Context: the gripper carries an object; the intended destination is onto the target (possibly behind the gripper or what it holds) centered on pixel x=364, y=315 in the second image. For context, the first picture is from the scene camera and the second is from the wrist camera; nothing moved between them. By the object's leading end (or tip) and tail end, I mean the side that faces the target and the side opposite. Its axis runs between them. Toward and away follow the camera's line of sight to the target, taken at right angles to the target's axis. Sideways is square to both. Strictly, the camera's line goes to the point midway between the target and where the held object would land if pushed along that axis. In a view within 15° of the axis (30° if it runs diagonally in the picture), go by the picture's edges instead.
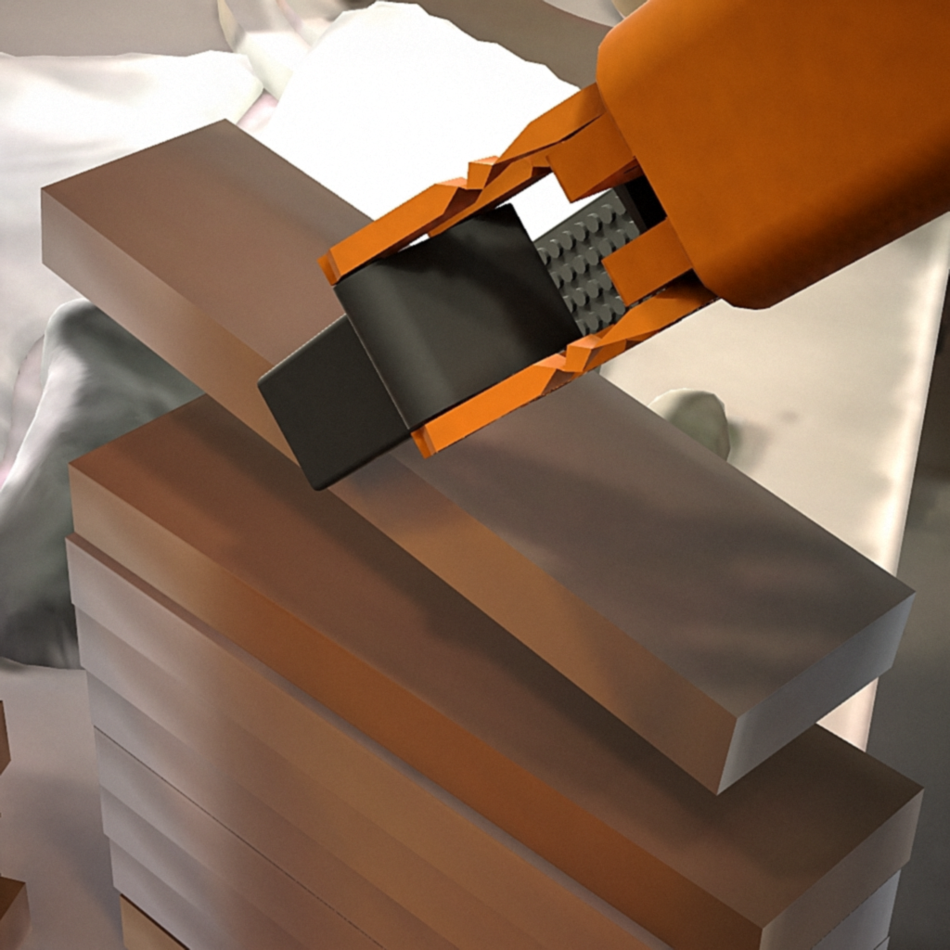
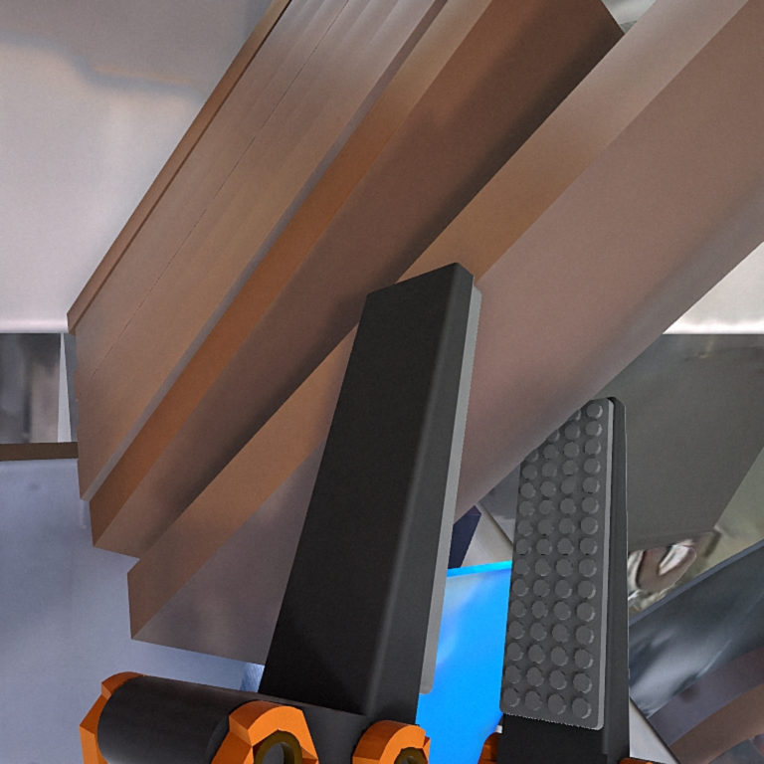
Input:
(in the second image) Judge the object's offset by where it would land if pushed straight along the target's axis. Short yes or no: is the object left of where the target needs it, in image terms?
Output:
No
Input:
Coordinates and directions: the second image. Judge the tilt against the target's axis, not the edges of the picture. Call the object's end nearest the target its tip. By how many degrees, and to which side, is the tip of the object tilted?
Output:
6° to the right
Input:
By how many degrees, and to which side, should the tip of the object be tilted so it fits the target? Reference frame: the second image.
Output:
6° to the left
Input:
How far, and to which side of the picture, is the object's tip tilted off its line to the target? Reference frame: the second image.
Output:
6° to the right
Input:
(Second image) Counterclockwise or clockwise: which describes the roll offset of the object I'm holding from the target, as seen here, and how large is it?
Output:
Clockwise, 2°.
